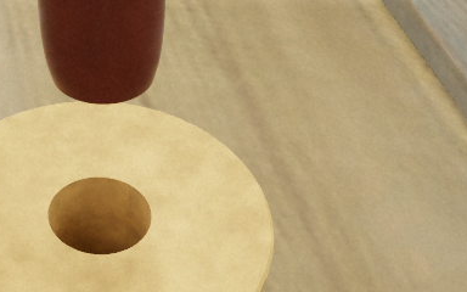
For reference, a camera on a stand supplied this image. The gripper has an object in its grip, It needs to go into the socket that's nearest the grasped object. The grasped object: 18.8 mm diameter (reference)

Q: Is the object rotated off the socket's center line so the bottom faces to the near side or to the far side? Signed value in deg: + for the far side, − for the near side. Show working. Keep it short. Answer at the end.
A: If it were straight, the object would be seen about 52° from end-on
It's seen about 57° from end-on
Its rear end leans 57 - 52 = 5° to the far side, so its bottom points to the near side
Answer: -5

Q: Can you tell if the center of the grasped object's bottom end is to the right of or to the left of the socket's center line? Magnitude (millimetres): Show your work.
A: Bottom at (103, 76), socket at (100, 214)
Gap along the axis ≈ 35.0 mm
Pushed straight in, it lands at (97, 220)
Its miss has a component of 2.0 px left
Scale that way ≈ 5.12 px/mm
Offset = 2.0 / 5.12 = 0.4 mm
Answer: 0.4 mm left

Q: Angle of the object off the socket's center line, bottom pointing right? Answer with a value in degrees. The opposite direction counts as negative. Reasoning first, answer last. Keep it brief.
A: Bottom at (103, 76)
10 mm back along its center line: (102, 19)
If it were straight, that would be at (105, 23)
The difference has a component of 3.2 px left
At about 6.67 px/mm, that's 3.2 / 6.67 = 0.5 mm
Its rear end leans asin(0.5 / 10) = 3° that way, so its bottom points right
Answer: 3

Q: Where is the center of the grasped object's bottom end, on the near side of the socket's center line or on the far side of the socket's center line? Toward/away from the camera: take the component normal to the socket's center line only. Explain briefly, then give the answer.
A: Bottom at (103, 76), socket at (100, 214)
Gap along the axis ≈ 35.0 mm
Pushed straight in, it lands at (97, 220)
Its miss has a component of 6.4 px to the near side
Scale that way ≈ 3.83 px/mm
Offset = 6.4 / 3.83 = 1.7 mm
Answer: near side

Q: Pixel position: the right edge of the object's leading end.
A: (155, 77)

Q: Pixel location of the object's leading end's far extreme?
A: (104, 48)

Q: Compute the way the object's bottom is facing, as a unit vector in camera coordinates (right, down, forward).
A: [-0.04, 0.70, 0.72]

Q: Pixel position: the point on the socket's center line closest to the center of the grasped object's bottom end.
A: (105, 70)
